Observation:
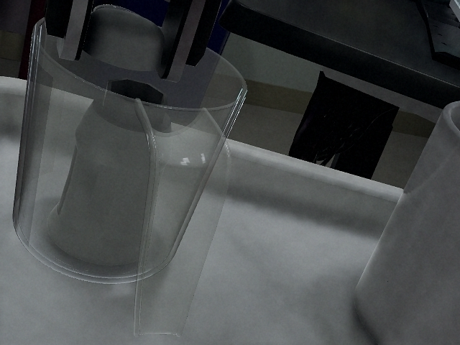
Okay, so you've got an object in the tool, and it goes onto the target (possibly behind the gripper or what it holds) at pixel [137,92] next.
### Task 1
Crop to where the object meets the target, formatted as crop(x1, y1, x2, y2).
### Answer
crop(40, 0, 220, 180)
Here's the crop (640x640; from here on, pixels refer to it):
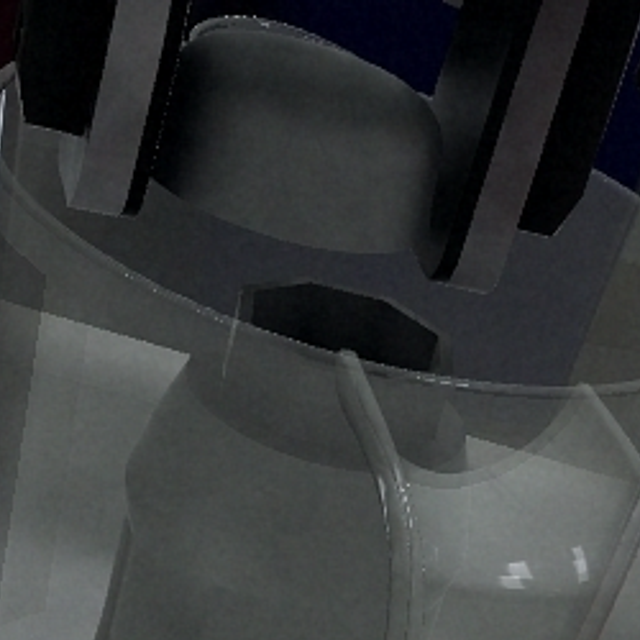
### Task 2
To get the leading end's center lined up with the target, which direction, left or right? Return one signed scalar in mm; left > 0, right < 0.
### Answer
-10.0
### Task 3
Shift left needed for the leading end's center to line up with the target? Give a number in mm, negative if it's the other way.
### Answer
-10.0
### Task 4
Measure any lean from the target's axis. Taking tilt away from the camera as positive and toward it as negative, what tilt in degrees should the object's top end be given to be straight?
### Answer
-2°
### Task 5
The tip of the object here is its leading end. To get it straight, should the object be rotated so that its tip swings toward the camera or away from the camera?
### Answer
Away from the camera
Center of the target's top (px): [347, 329]
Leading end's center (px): [284, 187]
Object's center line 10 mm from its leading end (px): [309, 96]
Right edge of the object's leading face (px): [429, 231]
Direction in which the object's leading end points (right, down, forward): [-0.32, 0.85, 0.43]
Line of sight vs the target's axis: 67°
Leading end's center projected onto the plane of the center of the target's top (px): [253, 311]
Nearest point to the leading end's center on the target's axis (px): [380, 207]
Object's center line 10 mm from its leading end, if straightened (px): [307, 97]
